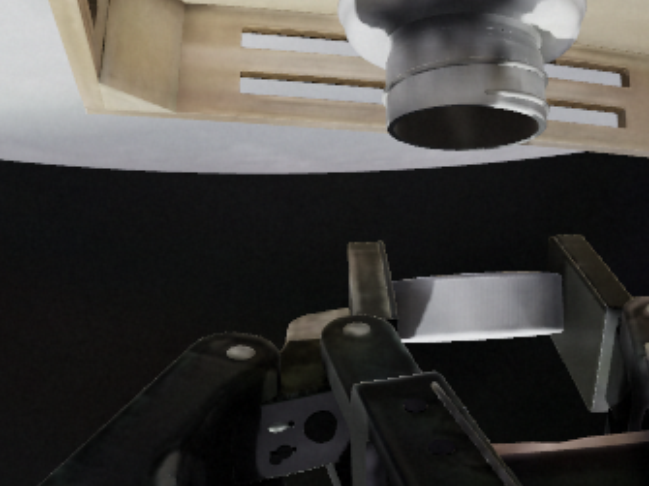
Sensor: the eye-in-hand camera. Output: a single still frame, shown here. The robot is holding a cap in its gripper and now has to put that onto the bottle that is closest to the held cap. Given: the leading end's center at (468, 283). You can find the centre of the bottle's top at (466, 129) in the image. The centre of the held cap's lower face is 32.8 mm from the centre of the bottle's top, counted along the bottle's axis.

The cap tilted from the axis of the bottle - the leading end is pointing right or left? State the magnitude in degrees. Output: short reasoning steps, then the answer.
Leading end at (468, 283)
10 mm back along its center line: (470, 331)
If it were straight, that would be at (468, 331)
The difference has a component of 2.5 px right
At about 4.79 px/mm, that's 2.5 / 4.79 = 0.5 mm
Its back end leans asin(0.5 / 10) = 3° that way, so its leading end points left
Answer: left, 3°
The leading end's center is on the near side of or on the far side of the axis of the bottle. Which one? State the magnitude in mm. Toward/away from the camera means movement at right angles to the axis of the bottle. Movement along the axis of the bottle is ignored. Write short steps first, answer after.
Leading end at (468, 283), bottle at (466, 129)
Gap along the axis ≈ 32.8 mm
Pushed straight on, it lands at (466, 132)
Its miss has a component of 2.9 px to the far side
Scale that way ≈ 1.34 px/mm
Offset = 2.9 / 1.34 = 2.2 mm
Answer: far side, 2.2 mm
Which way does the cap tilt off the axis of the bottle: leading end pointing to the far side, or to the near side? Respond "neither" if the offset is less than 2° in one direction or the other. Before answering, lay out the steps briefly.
If it were straight, the cap would be seen about 84° from end-on
It's seen about 85° from end-on
Its back end leans 85 - 84 = 1° to the far side, so its leading end points to the near side
Answer: neither
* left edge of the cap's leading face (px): (373, 288)
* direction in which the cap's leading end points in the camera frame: [-0.03, -0.98, 0.21]
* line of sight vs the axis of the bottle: 73°
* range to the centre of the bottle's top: 17.6 cm
